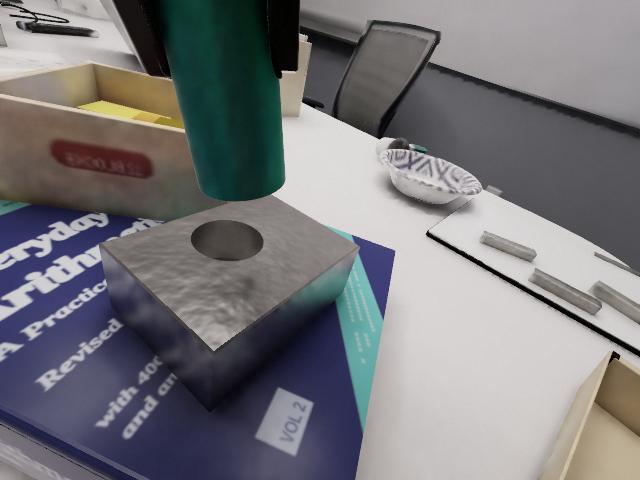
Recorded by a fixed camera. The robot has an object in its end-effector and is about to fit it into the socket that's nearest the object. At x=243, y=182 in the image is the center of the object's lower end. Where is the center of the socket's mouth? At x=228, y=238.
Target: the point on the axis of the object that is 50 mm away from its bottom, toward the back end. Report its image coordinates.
x=215, y=3
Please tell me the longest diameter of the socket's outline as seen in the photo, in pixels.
73 px
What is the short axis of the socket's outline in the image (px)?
41 px
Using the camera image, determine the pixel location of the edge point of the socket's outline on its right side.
x=263, y=241
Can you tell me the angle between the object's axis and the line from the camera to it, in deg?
65°
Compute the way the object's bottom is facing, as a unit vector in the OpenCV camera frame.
[0.00, 0.81, 0.59]
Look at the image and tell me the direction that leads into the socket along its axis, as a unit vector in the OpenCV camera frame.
[-0.23, 0.81, 0.54]
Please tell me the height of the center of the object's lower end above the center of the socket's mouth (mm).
37.3 mm
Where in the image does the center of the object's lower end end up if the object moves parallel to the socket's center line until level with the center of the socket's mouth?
x=235, y=263
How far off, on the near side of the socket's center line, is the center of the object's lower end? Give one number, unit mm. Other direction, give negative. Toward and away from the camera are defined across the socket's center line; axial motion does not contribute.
17.0
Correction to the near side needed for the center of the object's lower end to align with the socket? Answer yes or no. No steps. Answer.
No
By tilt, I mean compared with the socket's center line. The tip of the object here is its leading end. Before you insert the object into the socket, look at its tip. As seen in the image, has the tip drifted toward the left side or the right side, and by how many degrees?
The right side, 13 degrees
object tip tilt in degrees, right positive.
13
